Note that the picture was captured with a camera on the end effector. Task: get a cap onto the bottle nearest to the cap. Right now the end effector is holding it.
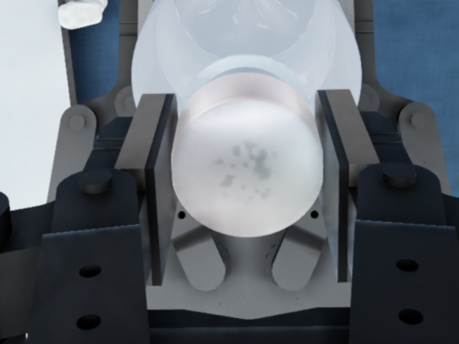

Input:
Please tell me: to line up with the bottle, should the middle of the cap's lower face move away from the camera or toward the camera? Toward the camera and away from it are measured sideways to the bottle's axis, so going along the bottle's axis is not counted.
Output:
Away
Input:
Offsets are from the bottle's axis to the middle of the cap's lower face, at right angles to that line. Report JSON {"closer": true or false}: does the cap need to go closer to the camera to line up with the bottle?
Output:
{"closer": false}
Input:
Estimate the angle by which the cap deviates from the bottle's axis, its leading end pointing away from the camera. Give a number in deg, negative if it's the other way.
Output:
0.4
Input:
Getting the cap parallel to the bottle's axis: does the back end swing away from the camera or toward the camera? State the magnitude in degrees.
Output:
Away, 0.4 degrees
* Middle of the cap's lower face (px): [246, 138]
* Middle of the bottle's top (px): [246, 117]
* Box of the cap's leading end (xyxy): [175, 72, 317, 202]
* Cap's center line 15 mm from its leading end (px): [247, 171]
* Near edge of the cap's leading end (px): [245, 72]
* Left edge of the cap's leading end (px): [175, 139]
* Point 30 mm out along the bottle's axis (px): [246, 178]
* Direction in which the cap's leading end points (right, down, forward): [0.02, -0.29, 0.96]
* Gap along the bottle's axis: 17.9 mm
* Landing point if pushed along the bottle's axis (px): [246, 106]
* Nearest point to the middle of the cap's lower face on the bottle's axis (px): [246, 151]
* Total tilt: 0.7 degrees
